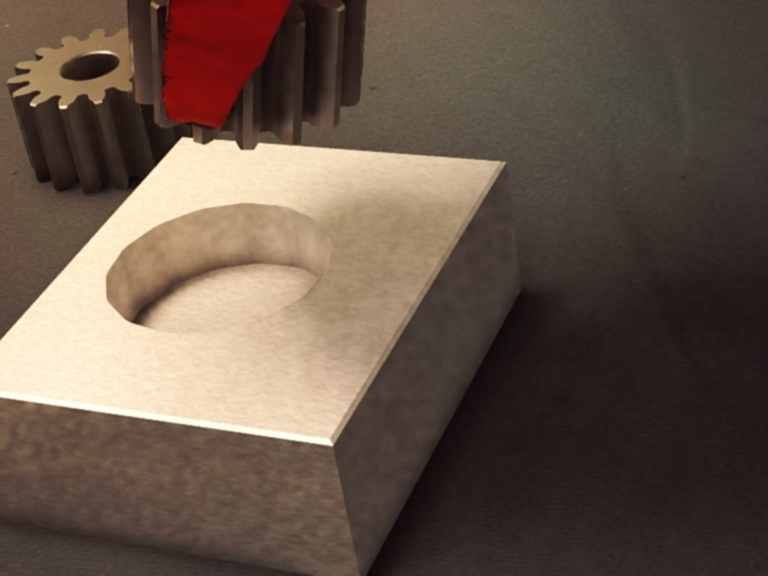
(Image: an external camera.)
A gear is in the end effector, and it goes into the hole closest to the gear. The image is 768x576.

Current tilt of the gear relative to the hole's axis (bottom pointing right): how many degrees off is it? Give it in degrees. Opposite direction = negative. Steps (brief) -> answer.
Bottom at [246, 80]
10 mm back along its center line: [247, 34]
If it were straight, that would be at [236, 31]
The difference has a component of 9.6 px right
At about 5.58 px/mm, that's 9.6 / 5.58 = 1.7 mm
Its top leans asin(1.7 / 10) = 10° that way, so its bottom points left
So: -10
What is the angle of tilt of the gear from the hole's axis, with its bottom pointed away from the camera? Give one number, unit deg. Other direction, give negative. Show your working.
If it were straight, the gear would be seen about 64° from end-on
It's seen about 54° from end-on
Its top leans 64 - 54 = 10° towards the camera, so its bottom points away from the camera
So: 10
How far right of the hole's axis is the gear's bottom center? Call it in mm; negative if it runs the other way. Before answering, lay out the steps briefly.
Bottom at [246, 80], hole at [218, 264]
Gap along the axis ≈ 39.1 mm
Pushed straight in, it lands at [284, 257]
Its miss has a component of 65.9 px right
Scale that way ≈ 5.13 px/mm
Offset = 65.9 / 5.13 = 12.8 mm
So: 12.8
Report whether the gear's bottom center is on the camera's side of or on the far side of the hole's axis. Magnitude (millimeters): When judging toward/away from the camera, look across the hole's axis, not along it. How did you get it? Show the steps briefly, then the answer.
Bottom at [246, 80], hole at [218, 264]
Gap along the axis ≈ 39.1 mm
Pushed straight in, it lands at [284, 257]
Its miss has a component of 6.9 px towards the camera
Scale that way ≈ 2.73 px/mm
Offset = 6.9 / 2.73 = 2.5 mm
So: Camera's side, 2.5 mm
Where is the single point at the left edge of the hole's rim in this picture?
[104, 290]
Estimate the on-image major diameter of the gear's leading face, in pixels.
231 px
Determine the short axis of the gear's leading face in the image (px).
135 px
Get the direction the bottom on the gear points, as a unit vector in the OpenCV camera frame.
[-0.06, 0.74, 0.67]
